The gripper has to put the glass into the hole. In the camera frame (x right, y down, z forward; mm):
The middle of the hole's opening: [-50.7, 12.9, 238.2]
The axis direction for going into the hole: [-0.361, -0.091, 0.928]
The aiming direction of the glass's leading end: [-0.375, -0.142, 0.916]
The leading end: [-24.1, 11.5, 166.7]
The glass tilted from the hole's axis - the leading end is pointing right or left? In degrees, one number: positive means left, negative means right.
1
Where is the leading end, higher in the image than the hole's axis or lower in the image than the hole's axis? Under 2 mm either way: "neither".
Higher
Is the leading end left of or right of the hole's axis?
Left
